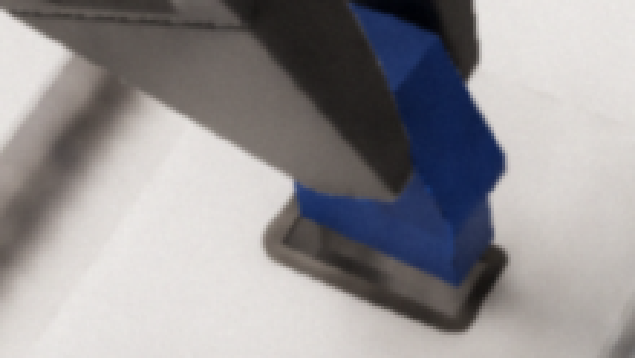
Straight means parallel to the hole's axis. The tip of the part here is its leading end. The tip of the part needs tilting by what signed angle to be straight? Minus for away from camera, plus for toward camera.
-3°

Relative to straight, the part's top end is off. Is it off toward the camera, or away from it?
away

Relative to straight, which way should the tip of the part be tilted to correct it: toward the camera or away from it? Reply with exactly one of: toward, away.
away

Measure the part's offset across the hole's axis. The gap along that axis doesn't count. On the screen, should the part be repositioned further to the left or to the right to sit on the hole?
It should be repositioned further to the left.

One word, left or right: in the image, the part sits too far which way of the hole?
right

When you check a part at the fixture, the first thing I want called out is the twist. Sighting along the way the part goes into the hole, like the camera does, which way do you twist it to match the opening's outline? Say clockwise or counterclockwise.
counterclockwise

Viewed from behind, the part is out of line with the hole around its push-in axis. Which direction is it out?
Clockwise

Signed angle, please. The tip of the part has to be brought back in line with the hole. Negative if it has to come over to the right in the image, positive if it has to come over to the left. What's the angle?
4°

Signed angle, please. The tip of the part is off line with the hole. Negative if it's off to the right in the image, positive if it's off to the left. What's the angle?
-4°

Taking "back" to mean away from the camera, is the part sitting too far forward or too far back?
too far back

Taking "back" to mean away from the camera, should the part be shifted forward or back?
forward
